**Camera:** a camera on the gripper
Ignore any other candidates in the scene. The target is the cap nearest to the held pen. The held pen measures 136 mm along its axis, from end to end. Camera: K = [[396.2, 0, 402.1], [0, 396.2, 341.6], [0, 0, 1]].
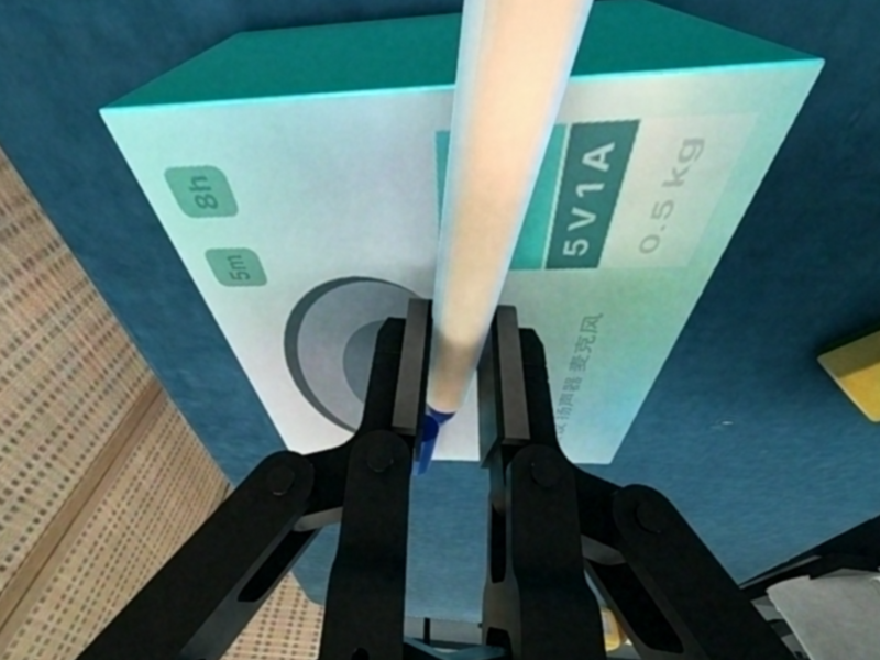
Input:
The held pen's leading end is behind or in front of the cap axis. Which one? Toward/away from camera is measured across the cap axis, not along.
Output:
In front

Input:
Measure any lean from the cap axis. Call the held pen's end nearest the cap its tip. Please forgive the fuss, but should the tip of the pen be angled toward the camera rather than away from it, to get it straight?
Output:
Yes

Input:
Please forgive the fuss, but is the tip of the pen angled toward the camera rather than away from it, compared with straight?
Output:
No

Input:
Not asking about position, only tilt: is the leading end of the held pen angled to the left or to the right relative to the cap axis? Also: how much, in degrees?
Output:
Right, 1°

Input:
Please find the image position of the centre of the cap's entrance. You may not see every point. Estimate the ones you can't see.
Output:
(422, 427)

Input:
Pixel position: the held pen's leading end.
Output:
(440, 418)

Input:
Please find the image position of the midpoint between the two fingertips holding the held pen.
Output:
(457, 342)

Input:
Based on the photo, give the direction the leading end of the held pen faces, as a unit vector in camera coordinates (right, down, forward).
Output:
[0.00, 0.55, 0.83]

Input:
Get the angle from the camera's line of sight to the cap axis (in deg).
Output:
34°

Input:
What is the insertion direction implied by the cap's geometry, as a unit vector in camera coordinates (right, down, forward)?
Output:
[-0.06, 0.71, 0.70]

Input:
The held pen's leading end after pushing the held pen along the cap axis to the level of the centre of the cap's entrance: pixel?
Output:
(436, 436)

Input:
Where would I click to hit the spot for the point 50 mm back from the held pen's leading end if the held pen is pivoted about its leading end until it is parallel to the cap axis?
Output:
(461, 322)
